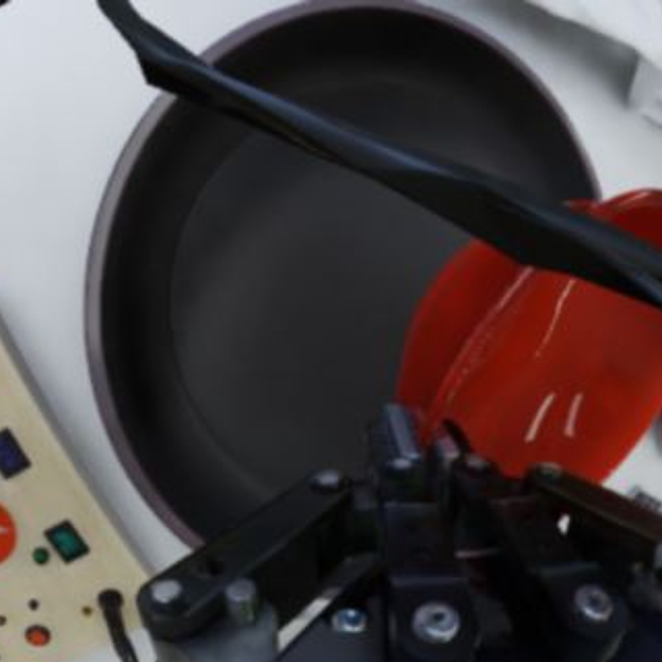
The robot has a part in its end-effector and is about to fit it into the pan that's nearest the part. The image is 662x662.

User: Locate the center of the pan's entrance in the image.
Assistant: [433, 316]
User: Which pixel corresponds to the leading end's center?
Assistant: [493, 330]
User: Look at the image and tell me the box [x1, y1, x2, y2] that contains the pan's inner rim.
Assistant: [104, 8, 609, 588]
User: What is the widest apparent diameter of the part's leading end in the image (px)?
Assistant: 221
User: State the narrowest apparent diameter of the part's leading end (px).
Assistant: 133
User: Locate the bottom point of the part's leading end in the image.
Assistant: [444, 421]
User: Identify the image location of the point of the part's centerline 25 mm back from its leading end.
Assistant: [533, 361]
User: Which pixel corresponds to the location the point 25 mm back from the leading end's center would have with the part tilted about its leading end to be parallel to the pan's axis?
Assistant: [536, 341]
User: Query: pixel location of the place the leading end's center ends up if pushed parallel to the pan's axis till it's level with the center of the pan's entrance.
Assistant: [439, 317]
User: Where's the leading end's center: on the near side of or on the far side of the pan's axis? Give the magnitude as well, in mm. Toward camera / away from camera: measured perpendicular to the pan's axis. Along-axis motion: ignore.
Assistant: 4.2 mm to the far side
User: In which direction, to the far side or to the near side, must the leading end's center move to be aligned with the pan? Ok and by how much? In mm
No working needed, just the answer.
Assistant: 4.2 mm to the near side
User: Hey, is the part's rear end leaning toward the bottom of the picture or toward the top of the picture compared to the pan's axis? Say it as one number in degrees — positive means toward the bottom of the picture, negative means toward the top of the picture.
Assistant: 19
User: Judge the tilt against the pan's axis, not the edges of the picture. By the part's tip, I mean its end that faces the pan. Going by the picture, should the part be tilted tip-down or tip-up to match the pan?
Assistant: tip-down
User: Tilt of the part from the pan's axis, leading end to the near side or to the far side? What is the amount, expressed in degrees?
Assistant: 7° to the near side
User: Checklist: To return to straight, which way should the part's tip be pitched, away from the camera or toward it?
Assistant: The tip should be pitched 7° away from the camera.
